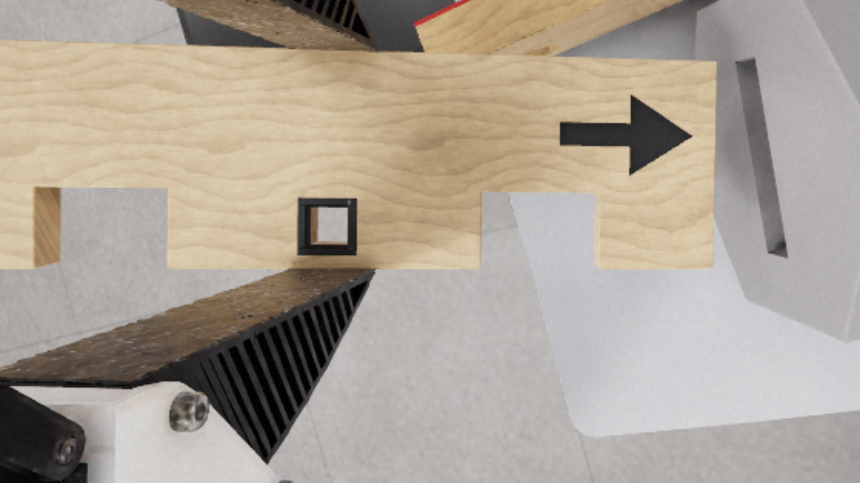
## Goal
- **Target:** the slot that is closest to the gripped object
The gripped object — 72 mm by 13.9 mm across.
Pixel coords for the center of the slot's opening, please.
[761, 158]
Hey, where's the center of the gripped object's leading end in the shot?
[709, 165]
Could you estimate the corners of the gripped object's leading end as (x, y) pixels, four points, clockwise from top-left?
[705, 66], [717, 61], [713, 269], [702, 263]
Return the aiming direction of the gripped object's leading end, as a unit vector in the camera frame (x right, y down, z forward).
[1.00, 0.01, 0.10]
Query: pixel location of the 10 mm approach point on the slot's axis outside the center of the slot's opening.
[736, 163]
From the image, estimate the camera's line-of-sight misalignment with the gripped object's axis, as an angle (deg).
73°
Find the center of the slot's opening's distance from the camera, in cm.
27.0 cm
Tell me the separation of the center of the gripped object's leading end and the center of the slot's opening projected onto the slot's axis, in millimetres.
22.6 mm
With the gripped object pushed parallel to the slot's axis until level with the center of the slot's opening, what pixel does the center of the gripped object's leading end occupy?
[766, 153]
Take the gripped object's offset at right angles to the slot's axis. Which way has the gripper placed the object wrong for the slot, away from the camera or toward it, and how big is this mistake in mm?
Toward the camera, 4.8 mm.
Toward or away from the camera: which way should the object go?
Away from the camera
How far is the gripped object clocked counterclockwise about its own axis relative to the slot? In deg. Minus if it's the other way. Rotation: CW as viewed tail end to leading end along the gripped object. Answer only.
1
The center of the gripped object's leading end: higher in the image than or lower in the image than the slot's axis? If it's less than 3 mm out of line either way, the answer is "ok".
ok
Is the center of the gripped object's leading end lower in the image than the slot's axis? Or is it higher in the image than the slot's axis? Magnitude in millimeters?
Higher, 1.2 mm
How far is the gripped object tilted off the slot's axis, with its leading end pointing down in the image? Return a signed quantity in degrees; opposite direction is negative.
12
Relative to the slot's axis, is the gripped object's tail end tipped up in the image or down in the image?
Up
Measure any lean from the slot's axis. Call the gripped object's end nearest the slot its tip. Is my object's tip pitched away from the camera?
No.
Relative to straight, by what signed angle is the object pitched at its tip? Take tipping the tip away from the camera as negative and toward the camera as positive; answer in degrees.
+6°
